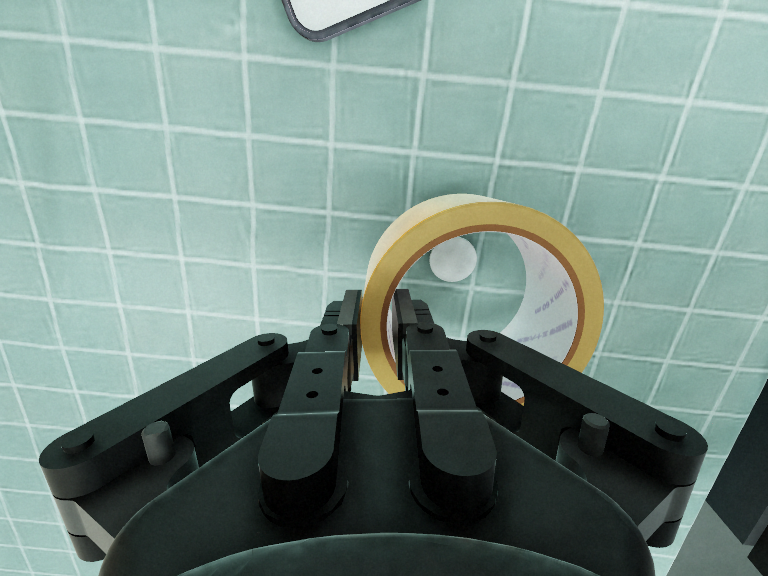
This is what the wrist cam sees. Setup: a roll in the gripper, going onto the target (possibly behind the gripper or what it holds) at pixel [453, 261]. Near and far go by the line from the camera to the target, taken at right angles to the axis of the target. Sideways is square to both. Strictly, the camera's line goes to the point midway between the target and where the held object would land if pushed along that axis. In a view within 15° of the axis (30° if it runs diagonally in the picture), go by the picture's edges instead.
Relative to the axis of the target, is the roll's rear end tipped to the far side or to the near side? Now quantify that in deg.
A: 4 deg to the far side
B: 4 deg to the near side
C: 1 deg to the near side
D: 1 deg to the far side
B
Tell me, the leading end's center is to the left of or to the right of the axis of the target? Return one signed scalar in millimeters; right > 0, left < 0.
-4.4
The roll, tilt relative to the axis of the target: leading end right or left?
left
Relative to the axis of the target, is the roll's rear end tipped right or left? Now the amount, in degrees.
right, 4 deg
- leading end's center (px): [455, 286]
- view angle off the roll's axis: 20 deg
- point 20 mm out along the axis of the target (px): [458, 272]
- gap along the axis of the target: 34.2 mm
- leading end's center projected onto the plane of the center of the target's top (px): [447, 265]
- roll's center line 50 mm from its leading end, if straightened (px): [474, 332]
